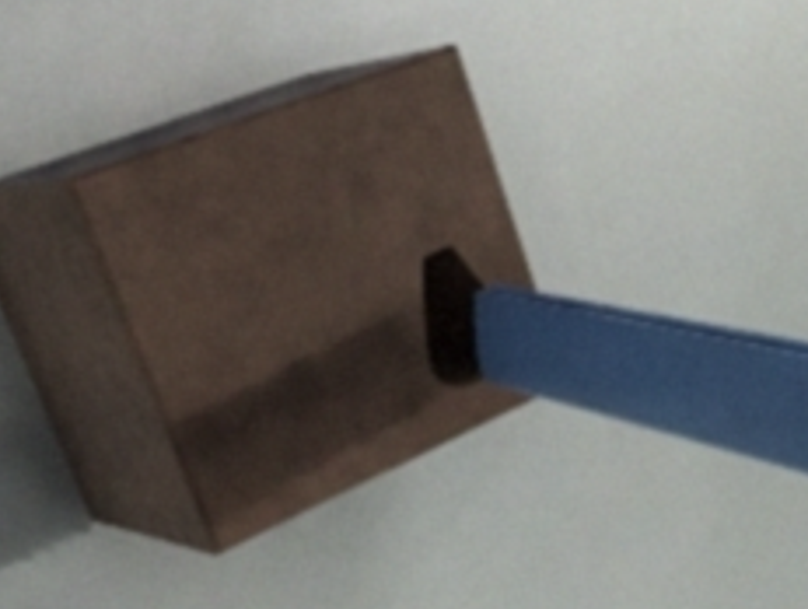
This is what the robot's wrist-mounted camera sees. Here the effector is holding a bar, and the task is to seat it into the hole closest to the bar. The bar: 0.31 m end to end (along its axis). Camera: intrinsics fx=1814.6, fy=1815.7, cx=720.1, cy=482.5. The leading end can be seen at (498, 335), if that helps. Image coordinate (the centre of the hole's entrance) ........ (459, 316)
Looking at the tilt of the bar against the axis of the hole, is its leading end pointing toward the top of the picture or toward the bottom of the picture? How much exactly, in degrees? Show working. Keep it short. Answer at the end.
Leading end at (498, 335)
50 mm back along its center line: (716, 386)
If it were straight, that would be at (753, 345)
The difference has a component of 42.2 px toward the bottom of the picture
At about 9.71 px/mm, that's 42.2 / 9.71 = 4.3 mm
Its tail end leans asin(4.3 / 50) = 5° that way, so its leading end points toward the top of the picture
So: 5° up
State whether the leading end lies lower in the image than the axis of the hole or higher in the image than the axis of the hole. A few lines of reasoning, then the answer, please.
Leading end at (498, 335), hole at (459, 316)
Gap along the axis ≈ 9.7 mm
Pushed straight in, it lands at (459, 333)
Its miss has a component of 16.9 px toward the bottom of the picture
Scale that way ≈ 7.76 px/mm
Offset = 16.9 / 7.76 = 2.2 mm
So: lower
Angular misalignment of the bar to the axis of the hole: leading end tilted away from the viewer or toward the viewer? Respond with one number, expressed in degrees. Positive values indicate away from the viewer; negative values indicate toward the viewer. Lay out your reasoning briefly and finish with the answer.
Leading end at (498, 335)
50 mm back along its center line: (716, 386)
If it were straight, that would be at (753, 345)
The difference has a component of 33.7 px toward the viewer
At about 7.51 px/mm, that's 33.7 / 7.51 = 4.5 mm
Its tail end leans asin(4.5 / 50) = 5° that way, so its leading end points away from the viewer
So: 5
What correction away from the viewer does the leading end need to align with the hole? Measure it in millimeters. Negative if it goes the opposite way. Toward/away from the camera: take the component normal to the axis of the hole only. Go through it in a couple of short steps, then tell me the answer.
Leading end at (498, 335), hole at (459, 316)
Gap along the axis ≈ 9.7 mm
Pushed straight in, it lands at (459, 333)
Its miss has a component of 0.6 px toward the viewer
Scale that way ≈ 6.73 px/mm
Offset = 0.6 / 6.73 = 0.1 mm
So: 0.1
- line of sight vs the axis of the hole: 30°
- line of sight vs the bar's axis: 27°
